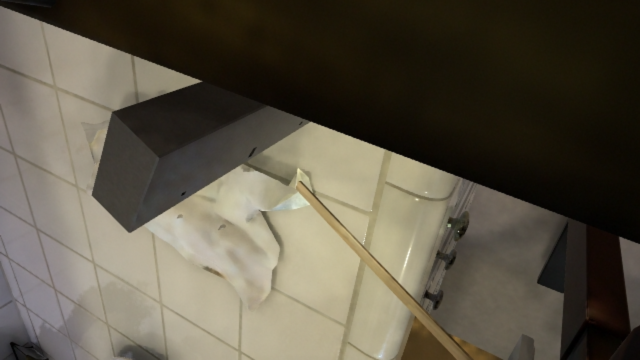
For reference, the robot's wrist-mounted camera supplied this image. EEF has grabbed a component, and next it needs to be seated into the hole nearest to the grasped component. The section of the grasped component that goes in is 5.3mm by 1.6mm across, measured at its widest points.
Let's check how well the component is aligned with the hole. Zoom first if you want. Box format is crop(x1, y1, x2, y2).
crop(210, 120, 360, 270)
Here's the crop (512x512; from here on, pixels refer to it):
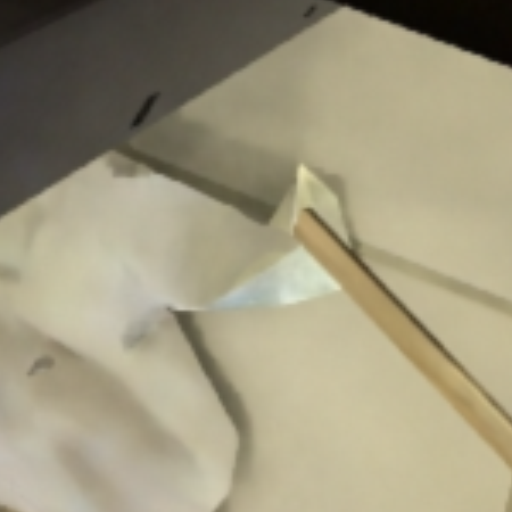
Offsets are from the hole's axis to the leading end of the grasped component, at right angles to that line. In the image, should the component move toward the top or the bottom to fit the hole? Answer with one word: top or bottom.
bottom
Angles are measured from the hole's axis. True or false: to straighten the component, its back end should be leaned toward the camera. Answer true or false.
false
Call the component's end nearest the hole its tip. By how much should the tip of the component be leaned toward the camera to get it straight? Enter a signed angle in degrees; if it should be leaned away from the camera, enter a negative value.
18°
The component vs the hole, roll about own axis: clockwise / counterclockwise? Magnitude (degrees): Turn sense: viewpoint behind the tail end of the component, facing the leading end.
Unclear from this view: somewhere between 5 degrees clockwise and 35 degrees counterclockwise. I'd look again from closer, or from another side.
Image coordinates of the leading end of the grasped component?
(299, 219)
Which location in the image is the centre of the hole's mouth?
(144, 110)
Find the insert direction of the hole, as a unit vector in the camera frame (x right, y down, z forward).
[-0.73, -0.68, 0.09]
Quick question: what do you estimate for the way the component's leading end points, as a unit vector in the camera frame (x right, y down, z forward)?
[-0.65, -0.65, 0.40]
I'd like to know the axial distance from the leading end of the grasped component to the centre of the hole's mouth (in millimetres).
26.3 mm
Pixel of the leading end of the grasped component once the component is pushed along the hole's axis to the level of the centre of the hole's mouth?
(159, 86)
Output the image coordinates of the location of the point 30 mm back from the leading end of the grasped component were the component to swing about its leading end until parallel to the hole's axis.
(464, 375)
